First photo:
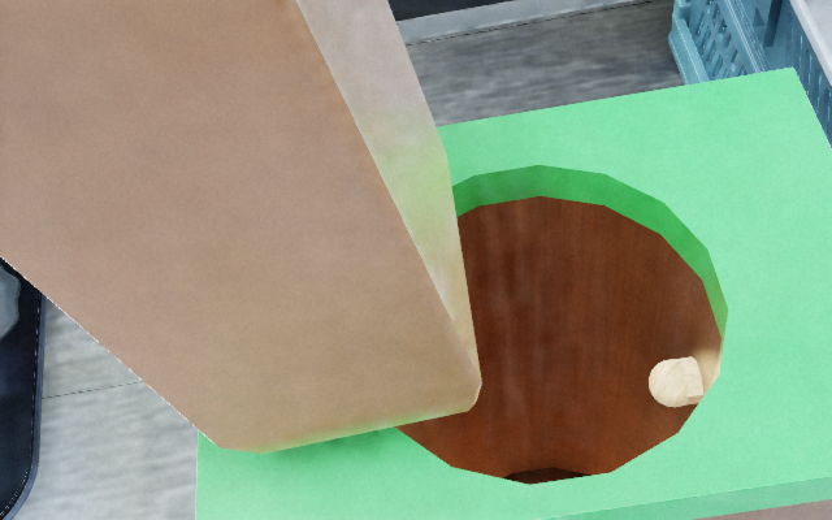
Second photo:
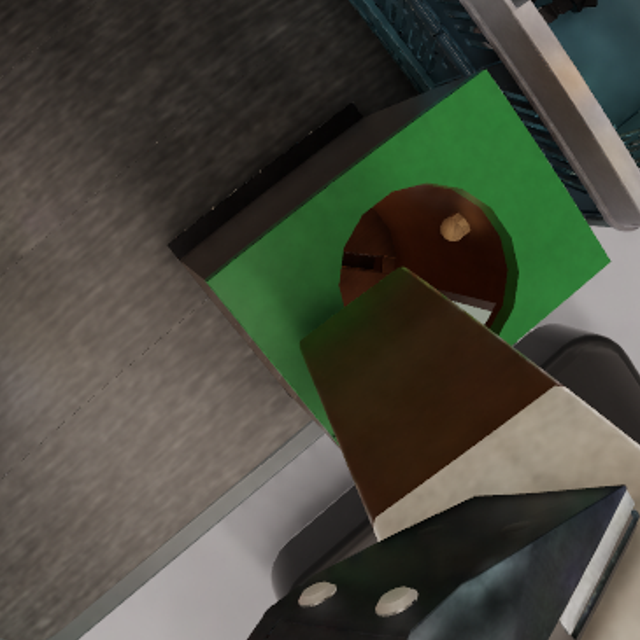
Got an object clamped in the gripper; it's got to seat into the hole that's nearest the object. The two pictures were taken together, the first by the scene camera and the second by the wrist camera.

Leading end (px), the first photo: [358, 325]
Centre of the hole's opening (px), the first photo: [534, 308]
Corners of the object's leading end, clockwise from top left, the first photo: [255, 251], [449, 204], [480, 412], [257, 459]
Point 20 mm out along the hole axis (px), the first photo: [530, 243]
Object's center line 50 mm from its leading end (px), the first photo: [238, 141]
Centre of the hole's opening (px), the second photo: [432, 278]
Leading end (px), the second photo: [384, 349]
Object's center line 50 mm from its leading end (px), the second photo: [418, 394]
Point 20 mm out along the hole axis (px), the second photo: [452, 283]
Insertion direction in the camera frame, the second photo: [-0.24, -0.23, 0.94]
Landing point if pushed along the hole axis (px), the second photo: [374, 344]
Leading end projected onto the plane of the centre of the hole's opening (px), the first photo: [370, 359]
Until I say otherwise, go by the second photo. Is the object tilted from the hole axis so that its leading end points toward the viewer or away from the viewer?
Away
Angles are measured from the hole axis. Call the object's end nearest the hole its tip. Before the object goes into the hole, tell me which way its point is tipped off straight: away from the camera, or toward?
Away
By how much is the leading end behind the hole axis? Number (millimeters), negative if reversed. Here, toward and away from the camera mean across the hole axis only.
-12.1
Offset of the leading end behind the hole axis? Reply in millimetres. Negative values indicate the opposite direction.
-12.1
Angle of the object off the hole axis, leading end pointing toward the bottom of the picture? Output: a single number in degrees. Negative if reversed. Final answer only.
-7
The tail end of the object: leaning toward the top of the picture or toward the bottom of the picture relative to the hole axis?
Down
